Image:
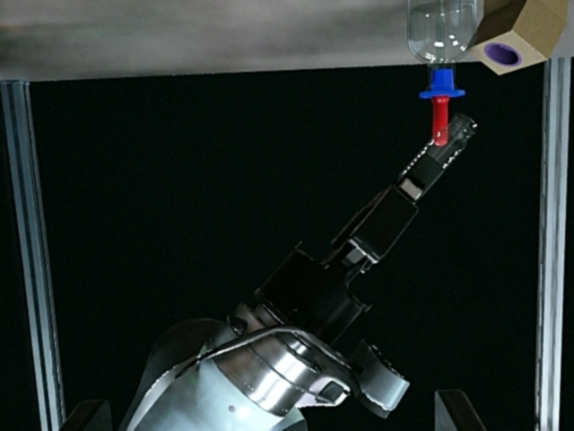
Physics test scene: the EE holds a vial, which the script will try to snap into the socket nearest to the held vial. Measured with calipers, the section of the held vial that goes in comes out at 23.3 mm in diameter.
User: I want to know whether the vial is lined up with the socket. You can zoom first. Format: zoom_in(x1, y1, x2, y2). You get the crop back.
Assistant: zoom_in(360, 0, 570, 210)
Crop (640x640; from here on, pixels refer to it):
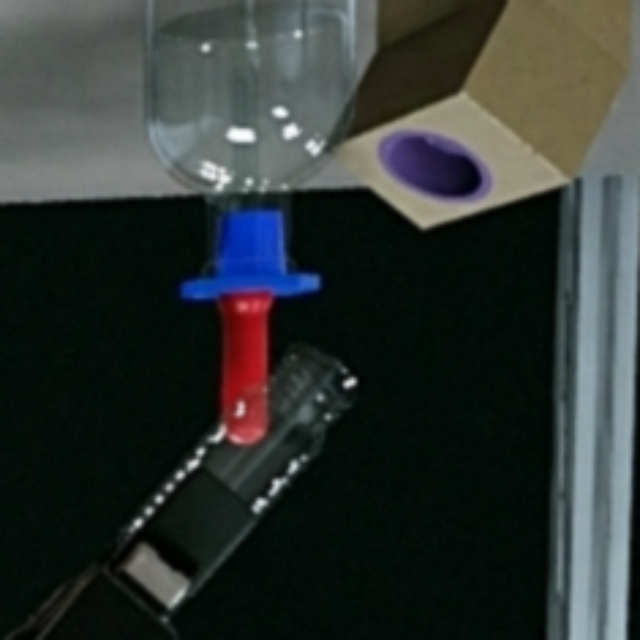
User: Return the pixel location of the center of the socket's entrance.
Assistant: (433, 167)
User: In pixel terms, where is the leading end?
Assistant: (324, 371)
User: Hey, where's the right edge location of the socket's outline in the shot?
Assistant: (479, 187)
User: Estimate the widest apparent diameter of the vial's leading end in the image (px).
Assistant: 84 px
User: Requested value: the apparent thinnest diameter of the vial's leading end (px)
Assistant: 32 px
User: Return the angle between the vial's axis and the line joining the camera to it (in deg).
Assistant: 68°
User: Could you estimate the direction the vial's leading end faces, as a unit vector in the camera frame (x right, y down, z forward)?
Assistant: [0.66, -0.75, 0.05]
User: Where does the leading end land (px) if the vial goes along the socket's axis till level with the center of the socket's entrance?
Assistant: (440, 153)
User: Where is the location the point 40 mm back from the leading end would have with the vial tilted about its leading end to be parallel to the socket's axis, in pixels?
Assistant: (258, 493)
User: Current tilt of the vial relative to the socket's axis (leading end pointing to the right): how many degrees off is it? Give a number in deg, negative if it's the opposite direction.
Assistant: 13
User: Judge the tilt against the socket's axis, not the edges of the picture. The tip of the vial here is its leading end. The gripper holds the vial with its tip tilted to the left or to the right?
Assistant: The tip is tilted to the right.
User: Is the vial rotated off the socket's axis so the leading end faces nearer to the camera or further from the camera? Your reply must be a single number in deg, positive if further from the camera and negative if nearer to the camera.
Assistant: 0
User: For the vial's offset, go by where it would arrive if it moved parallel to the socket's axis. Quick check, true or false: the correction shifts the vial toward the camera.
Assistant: False
